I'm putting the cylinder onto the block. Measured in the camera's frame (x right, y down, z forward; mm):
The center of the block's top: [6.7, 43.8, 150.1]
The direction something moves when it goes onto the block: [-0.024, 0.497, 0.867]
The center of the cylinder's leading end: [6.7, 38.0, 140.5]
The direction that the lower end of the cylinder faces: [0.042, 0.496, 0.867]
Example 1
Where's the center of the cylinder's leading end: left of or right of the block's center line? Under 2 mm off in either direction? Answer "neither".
neither

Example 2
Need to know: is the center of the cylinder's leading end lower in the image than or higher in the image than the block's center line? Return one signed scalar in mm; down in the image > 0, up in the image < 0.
-0.3

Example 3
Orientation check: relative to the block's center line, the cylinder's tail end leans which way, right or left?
left
